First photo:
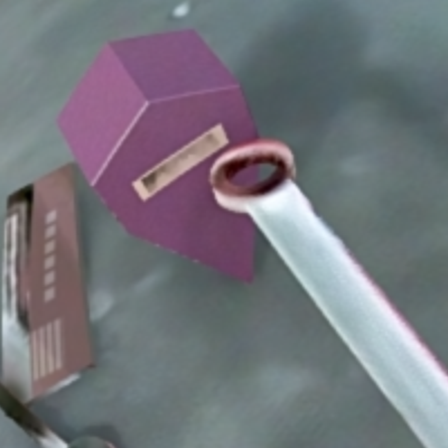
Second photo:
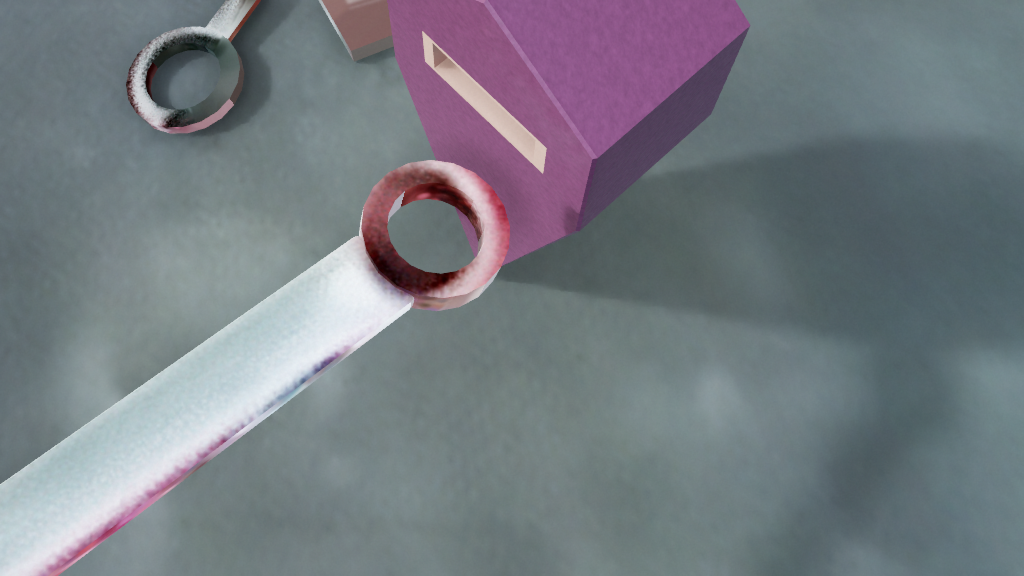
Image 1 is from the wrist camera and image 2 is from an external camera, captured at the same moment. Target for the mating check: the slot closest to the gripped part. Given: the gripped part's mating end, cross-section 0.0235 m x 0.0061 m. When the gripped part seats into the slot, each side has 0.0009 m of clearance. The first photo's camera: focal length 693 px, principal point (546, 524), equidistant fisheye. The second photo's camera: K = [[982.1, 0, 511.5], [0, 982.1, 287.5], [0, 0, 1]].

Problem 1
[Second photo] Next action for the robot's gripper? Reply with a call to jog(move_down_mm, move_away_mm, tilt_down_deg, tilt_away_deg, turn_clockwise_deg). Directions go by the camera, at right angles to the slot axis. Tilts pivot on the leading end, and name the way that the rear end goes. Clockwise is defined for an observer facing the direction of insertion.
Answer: jog(-12.3, 7.1, 4, 8, -7)
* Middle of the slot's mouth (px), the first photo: (180, 162)
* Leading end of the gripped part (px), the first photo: (236, 153)
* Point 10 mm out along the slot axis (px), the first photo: (194, 181)
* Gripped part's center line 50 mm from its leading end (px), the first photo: (316, 254)
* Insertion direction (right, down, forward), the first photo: [-0.62, -0.79, 0.01]
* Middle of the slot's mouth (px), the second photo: (483, 102)
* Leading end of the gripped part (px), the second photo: (487, 195)
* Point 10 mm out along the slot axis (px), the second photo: (439, 138)
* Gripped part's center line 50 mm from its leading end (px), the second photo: (233, 382)
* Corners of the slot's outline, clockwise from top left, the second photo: (432, 42), (535, 140), (533, 162), (434, 68)
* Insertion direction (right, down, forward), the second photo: [0.72, -0.64, 0.25]
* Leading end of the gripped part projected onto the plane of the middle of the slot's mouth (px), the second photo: (540, 150)
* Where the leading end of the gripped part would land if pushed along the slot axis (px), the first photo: (219, 130)
